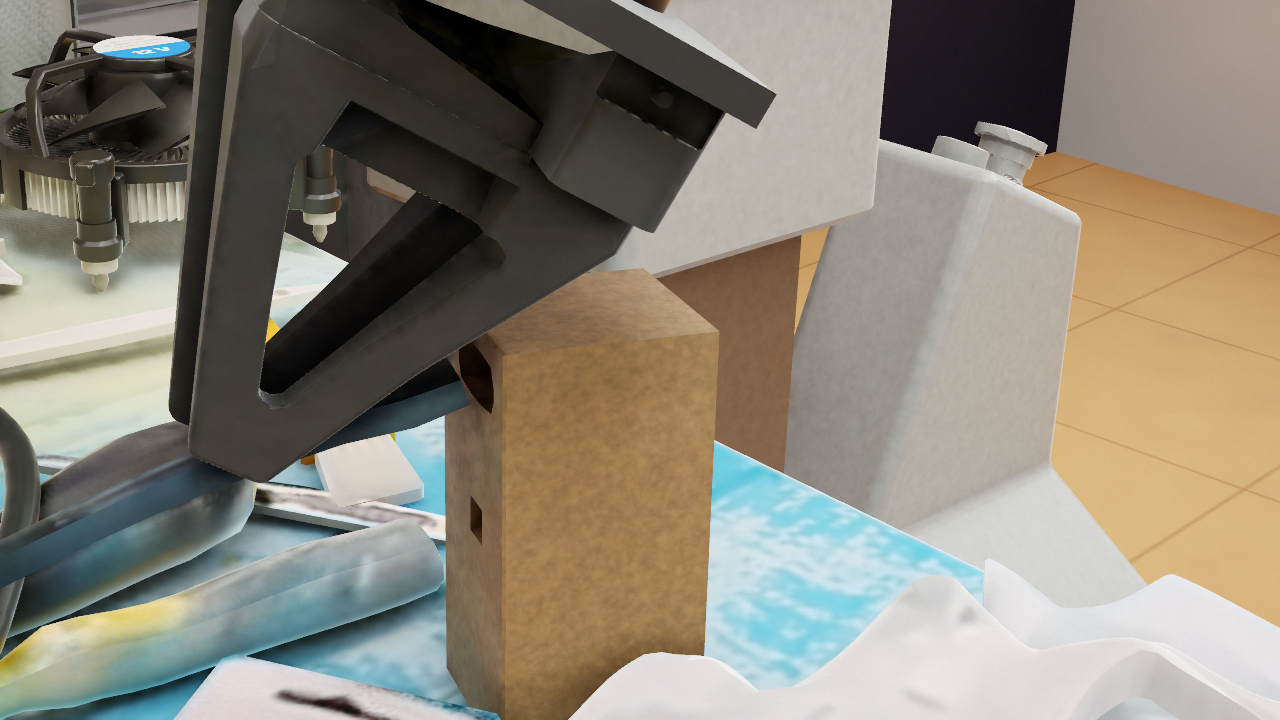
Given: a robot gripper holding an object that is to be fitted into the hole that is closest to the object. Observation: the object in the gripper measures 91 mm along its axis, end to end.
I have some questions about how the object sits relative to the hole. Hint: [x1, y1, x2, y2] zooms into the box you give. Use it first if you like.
[60, 130, 570, 640]
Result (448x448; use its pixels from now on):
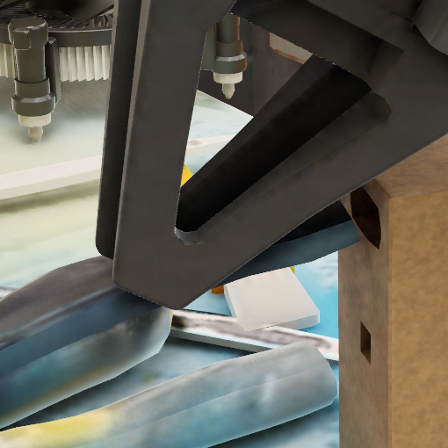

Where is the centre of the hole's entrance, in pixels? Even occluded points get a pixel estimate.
(365, 213)

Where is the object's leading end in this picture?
(349, 216)

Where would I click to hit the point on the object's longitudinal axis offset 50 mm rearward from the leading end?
(110, 316)

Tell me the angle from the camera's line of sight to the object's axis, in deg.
87.6°

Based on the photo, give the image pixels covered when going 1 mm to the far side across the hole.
1.4

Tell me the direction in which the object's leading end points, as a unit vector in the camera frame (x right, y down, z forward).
[0.91, -0.39, 0.13]

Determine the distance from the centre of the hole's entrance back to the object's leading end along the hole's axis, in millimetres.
3.5 mm

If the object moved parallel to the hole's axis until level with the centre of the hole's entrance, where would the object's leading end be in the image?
(365, 214)

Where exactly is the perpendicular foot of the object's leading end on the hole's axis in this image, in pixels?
(348, 215)

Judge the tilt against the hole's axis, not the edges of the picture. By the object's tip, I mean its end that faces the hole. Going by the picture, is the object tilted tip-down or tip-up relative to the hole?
tip-up

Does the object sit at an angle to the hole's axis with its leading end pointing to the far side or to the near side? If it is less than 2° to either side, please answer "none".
Near side
